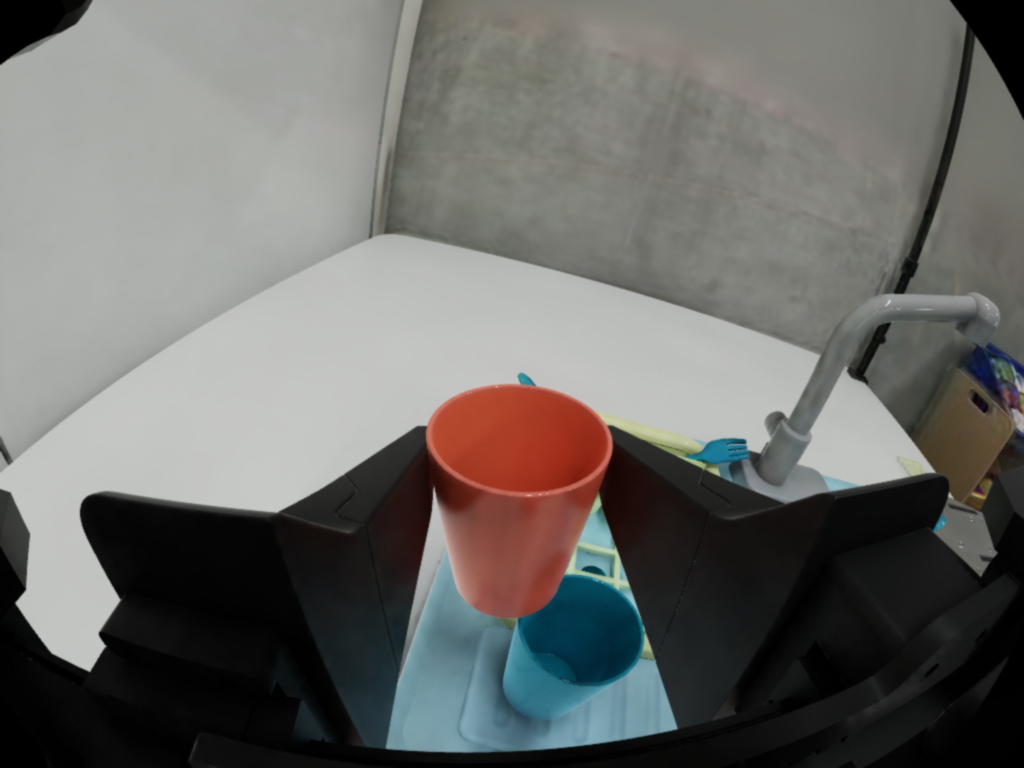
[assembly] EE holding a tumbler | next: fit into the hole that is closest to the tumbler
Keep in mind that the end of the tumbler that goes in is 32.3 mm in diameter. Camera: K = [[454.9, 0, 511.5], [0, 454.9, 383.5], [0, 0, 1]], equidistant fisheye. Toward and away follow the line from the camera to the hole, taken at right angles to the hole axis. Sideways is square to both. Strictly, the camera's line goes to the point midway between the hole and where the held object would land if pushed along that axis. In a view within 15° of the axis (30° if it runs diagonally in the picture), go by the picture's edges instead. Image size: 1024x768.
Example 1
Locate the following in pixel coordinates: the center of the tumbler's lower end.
(506, 575)
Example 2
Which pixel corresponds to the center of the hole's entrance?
(583, 626)
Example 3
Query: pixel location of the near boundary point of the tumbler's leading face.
(483, 614)
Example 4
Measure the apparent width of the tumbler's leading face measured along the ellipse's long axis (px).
105
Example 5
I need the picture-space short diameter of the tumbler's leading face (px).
83
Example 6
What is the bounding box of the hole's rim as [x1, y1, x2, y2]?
[522, 576, 641, 682]
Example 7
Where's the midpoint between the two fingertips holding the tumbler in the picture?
(511, 446)
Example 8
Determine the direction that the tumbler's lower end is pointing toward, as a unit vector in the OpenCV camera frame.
[-0.06, 0.86, 0.50]
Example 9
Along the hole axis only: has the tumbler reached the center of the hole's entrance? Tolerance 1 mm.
no
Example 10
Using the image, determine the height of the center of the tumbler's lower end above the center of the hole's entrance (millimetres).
10
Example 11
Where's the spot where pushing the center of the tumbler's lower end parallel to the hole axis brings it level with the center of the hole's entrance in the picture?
(500, 593)
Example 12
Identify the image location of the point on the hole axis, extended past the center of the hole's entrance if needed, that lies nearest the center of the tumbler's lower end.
(594, 610)
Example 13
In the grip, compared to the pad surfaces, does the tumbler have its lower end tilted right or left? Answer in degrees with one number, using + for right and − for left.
-1
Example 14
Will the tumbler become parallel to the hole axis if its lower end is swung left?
yes
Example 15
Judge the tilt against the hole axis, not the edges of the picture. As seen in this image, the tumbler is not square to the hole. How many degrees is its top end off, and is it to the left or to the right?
8 degrees, to the left
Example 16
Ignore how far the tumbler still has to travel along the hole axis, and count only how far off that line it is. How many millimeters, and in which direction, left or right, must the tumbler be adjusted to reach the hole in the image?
28 mm, right
